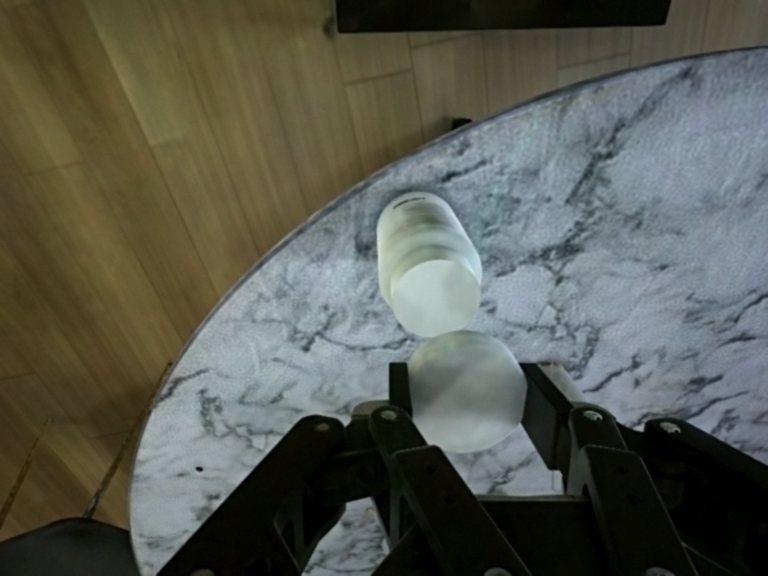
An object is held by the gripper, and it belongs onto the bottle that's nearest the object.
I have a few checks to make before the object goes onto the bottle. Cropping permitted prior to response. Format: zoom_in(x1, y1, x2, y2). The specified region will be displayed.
zoom_in(300, 170, 610, 480)
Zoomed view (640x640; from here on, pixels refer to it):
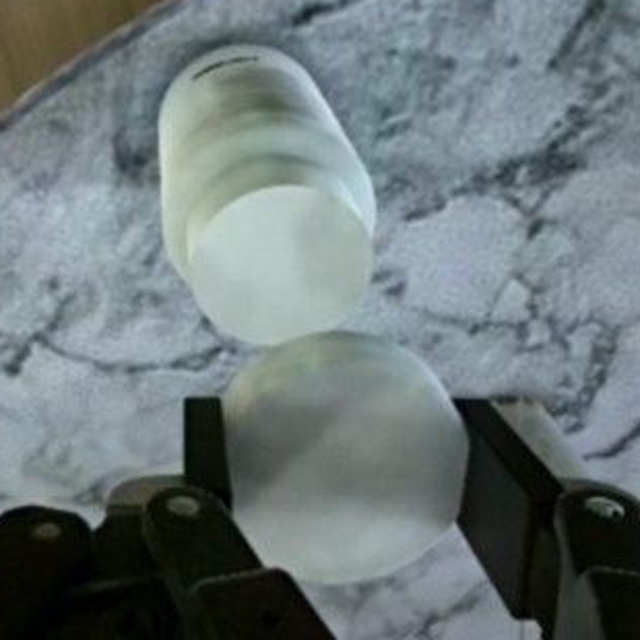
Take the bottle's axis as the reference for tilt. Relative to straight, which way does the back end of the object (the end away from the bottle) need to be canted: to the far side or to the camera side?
Far side
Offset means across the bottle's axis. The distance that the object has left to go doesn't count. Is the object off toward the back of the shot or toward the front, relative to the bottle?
Toward the back
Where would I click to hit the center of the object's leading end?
(330, 440)
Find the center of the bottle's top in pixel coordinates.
(282, 269)
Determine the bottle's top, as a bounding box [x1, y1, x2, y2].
[190, 186, 374, 345]
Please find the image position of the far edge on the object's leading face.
(358, 537)
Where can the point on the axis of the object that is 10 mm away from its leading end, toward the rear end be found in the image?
(340, 470)
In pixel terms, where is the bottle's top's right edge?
(373, 244)
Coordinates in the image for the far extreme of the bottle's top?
(303, 343)
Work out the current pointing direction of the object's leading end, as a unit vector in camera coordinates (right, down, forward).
[-0.02, -0.32, 0.95]
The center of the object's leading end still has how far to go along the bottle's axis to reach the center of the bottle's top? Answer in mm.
36.3 mm
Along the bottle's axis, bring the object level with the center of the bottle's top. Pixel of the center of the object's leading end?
(300, 335)
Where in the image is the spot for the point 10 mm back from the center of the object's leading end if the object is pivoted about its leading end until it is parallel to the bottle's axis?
(340, 477)
